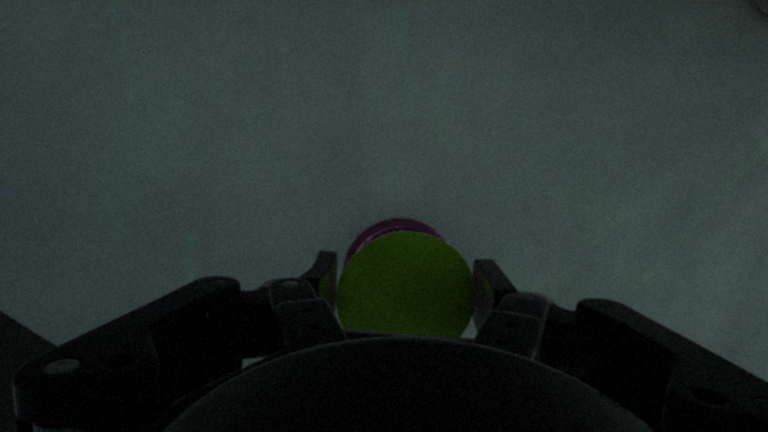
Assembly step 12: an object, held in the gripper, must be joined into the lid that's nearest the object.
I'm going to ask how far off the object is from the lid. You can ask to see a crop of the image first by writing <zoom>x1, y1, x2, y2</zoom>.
<zoom>310, 160, 490, 340</zoom>
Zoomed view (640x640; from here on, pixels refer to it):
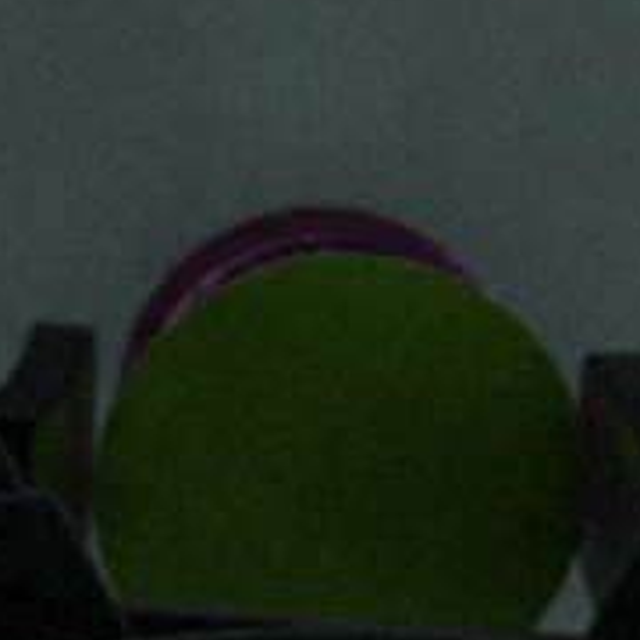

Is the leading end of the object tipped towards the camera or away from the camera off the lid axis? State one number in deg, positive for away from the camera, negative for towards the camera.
4

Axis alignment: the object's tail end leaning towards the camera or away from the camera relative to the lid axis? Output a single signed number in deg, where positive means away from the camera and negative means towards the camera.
-4
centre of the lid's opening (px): (316, 397)
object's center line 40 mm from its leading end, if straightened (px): (330, 508)
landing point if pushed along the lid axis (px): (322, 377)
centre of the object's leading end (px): (323, 394)

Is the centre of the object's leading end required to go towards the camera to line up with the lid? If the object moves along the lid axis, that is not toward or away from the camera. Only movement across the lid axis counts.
no

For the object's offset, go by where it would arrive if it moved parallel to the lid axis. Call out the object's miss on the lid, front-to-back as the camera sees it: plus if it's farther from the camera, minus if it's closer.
-2.7 mm
